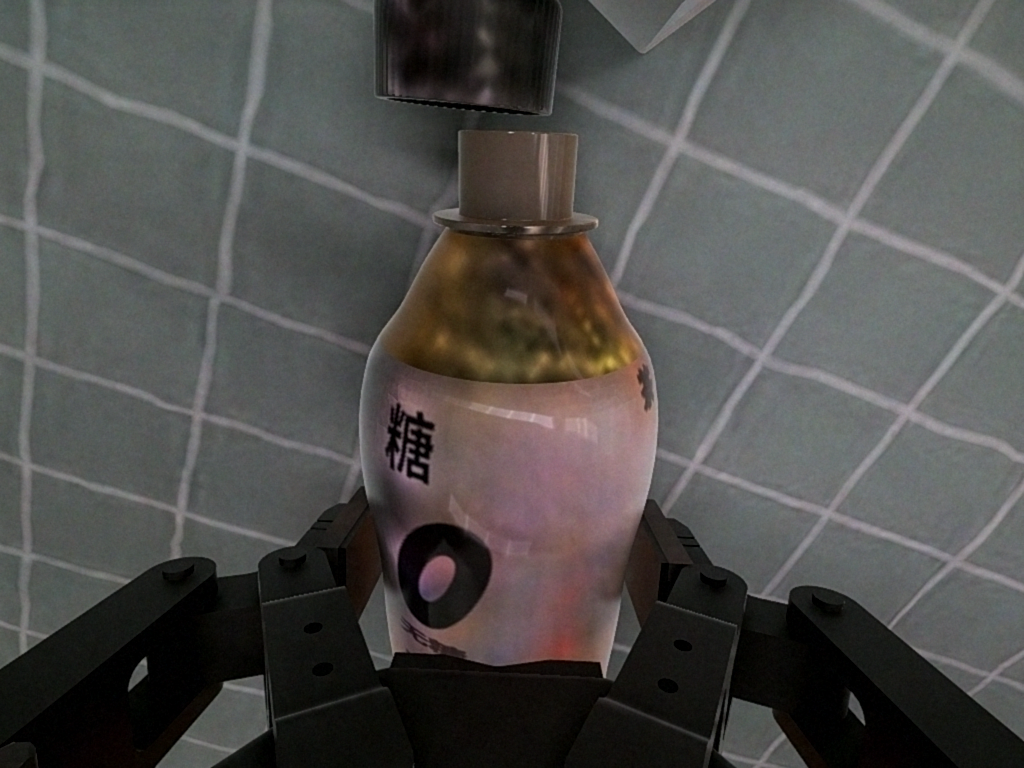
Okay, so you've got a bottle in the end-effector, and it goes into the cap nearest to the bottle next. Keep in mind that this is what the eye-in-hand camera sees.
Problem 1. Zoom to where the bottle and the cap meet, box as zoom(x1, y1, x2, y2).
zoom(230, 60, 730, 560)
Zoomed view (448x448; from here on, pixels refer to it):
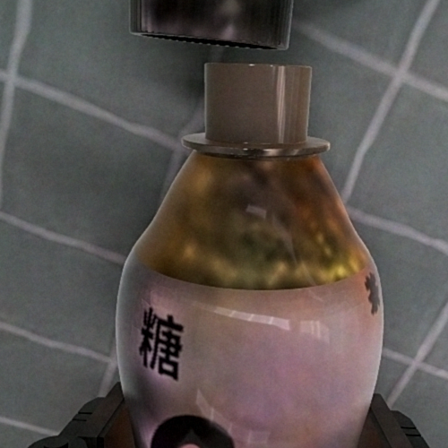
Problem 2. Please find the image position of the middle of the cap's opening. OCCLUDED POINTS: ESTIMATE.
x=209, y=41
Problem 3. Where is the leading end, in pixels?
x=258, y=64
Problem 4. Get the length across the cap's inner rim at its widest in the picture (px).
138 px
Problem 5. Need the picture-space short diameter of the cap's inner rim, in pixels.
5 px
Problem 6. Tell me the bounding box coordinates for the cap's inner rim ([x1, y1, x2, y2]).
[140, 34, 277, 48]
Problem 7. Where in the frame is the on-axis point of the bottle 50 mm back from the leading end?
x=252, y=288
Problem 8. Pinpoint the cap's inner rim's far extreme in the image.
x=212, y=44
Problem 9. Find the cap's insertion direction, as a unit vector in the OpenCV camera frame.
[0.09, -0.91, -0.42]
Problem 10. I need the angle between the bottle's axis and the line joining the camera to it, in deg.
89°
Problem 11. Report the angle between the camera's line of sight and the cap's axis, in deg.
88°
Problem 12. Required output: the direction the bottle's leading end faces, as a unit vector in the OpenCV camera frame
[0.03, -0.92, -0.39]
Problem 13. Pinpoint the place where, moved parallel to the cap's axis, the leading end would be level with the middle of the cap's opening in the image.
x=259, y=46
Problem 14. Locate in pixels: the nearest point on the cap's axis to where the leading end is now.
x=209, y=60
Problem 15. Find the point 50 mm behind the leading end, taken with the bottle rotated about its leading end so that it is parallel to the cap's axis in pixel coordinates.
x=240, y=285
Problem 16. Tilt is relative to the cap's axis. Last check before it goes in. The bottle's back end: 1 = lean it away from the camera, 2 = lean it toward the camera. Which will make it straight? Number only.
1
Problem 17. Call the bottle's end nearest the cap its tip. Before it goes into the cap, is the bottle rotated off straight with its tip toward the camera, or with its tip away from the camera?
It's rotated with its tip away from the camera.
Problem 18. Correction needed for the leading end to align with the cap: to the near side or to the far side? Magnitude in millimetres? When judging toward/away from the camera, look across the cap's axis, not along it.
Hard to tell from this view: somewhere between 11.0 mm to the near side and 3.0 mm to the far side. I'd look again from closer, or from another side.
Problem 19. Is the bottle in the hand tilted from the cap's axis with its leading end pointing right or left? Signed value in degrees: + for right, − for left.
-3
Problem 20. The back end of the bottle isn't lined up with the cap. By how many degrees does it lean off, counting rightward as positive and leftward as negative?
+3°
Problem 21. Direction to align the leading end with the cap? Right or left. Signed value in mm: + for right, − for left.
-10.2
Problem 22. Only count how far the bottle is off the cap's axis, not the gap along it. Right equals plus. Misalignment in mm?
10.2 mm
